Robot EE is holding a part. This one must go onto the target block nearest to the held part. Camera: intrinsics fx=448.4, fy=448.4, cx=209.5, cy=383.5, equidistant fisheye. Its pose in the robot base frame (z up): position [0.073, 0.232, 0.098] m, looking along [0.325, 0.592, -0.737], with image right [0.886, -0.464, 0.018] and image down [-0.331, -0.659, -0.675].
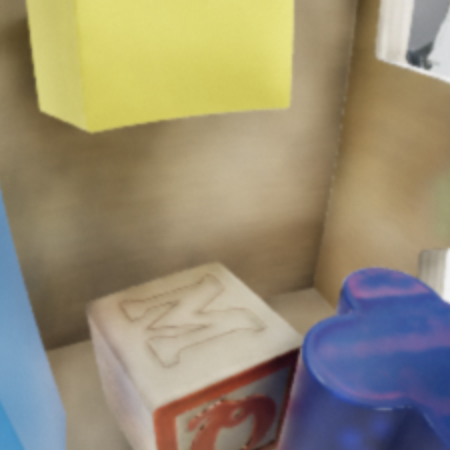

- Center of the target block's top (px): [191, 319]
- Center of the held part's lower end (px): [153, 103]
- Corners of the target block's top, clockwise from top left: [82, 300], [218, 257], [313, 342], [152, 412]
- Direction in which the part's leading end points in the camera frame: [0.01, 0.71, 0.70]
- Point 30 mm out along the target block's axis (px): [190, 151]
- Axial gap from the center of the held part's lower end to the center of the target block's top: 34.7 mm
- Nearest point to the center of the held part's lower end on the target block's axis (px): [190, 119]
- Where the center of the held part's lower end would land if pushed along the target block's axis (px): [161, 282]
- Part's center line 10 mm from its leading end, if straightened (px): [151, 43]
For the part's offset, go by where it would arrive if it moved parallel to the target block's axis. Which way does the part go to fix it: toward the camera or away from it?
Toward the camera, 11.7 mm.
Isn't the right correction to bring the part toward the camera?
Yes
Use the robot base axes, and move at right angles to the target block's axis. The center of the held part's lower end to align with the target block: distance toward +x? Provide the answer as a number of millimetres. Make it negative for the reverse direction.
0.2
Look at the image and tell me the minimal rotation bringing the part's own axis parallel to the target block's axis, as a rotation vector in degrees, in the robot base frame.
[4, 0, 0]
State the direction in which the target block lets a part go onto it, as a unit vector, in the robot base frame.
[0.00, 0.00, -1.00]
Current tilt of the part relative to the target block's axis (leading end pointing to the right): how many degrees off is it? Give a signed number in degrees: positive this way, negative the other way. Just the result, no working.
1
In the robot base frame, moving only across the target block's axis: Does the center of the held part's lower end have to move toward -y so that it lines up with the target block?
Yes
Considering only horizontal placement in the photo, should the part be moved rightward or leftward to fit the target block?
It should be moved rightward.
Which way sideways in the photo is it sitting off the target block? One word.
left
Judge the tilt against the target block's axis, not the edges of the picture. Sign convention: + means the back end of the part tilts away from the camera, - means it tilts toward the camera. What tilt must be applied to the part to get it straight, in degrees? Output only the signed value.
-3
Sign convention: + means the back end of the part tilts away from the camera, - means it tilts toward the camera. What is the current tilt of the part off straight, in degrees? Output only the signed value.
+3
